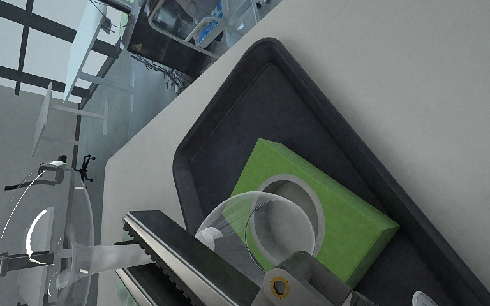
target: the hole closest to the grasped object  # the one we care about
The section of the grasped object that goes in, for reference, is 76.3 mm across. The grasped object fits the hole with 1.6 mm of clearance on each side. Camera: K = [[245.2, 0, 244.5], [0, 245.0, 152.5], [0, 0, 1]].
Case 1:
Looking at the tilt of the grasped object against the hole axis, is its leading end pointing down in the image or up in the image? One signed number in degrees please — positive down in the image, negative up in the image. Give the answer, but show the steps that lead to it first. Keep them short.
Leading end at [277, 236]
50 mm back along its center line: [252, 239]
If it were straight, that would be at [239, 242]
The difference has a component of 1.7 px up in the image
At about 1.32 px/mm, that's 1.7 / 1.32 = 1.3 mm
Its tail end leans asin(1.3 / 50) = 1° that way, so its leading end points down in the image
Final answer: 1
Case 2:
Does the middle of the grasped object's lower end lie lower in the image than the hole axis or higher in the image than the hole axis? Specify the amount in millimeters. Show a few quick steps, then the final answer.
Leading end at [277, 236], hole at [282, 219]
Gap along the axis ≈ 11.9 mm
Pushed straight in, it lands at [285, 235]
Its miss has a component of 16.2 px down in the image
Scale that way ≈ 1.05 px/mm
Offset = 16.2 / 1.05 = 15.4 mm
Final answer: Lower, 15.4 mm
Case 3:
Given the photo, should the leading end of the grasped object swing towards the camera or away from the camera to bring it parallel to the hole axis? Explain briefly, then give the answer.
If it were straight, the grasped object would be seen about 39° from end-on
It's seen about 24° from end-on
Its tail end leans 39 - 24 = 15° towards the camera, so its leading end points away from the camera
Final answer: Towards
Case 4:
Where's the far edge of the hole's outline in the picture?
[254, 223]
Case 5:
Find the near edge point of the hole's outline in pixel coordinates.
[317, 214]
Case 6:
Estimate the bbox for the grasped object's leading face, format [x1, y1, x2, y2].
[245, 199, 315, 278]
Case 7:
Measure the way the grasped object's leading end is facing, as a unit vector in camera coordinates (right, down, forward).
[0.51, 0.23, 0.83]
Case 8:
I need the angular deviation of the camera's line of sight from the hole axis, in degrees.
38°
